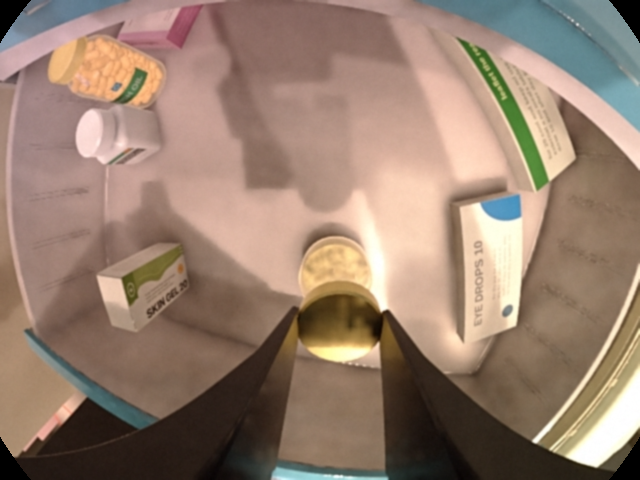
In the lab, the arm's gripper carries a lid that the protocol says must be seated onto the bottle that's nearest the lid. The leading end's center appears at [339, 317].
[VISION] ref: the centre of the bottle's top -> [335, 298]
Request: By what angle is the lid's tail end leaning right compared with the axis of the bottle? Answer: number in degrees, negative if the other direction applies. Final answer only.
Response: 0

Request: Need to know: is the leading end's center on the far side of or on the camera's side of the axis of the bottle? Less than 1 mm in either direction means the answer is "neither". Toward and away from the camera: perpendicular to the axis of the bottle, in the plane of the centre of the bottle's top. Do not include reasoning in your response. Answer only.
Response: camera's side

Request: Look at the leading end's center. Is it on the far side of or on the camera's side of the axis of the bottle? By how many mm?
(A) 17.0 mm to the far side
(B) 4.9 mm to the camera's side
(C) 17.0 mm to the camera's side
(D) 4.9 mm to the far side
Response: B

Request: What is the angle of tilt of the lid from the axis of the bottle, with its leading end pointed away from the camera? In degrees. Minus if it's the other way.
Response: -1

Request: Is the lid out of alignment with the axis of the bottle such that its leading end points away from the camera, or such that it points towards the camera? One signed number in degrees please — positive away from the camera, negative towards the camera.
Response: -1
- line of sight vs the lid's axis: 33°
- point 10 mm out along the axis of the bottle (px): [335, 306]
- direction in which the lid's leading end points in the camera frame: [0.07, -0.28, 0.96]
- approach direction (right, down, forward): [0.06, -0.26, 0.96]
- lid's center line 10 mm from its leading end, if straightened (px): [340, 329]
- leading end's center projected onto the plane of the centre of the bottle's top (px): [339, 290]
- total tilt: 2°
